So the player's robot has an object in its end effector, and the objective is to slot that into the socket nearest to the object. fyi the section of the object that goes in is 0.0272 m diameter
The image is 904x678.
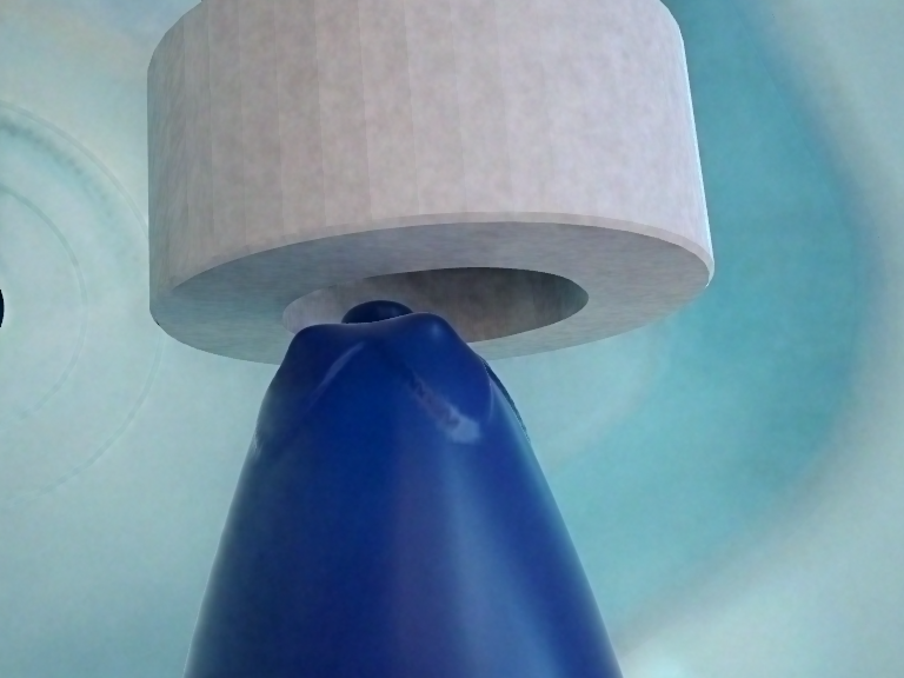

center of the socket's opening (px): (435, 313)
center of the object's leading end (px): (378, 310)
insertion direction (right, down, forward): [-0.08, -0.97, 0.22]
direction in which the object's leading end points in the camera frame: [-0.09, -0.89, 0.45]
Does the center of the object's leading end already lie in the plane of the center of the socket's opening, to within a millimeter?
yes
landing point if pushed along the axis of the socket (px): (378, 306)
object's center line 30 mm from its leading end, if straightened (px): (399, 650)
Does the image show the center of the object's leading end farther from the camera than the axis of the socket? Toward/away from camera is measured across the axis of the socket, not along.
no
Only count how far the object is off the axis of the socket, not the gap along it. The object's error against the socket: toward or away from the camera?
Toward
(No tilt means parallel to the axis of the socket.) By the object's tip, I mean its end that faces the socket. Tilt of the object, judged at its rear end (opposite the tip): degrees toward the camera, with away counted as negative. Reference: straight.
14°
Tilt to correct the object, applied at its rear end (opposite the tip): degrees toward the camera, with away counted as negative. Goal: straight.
-14°
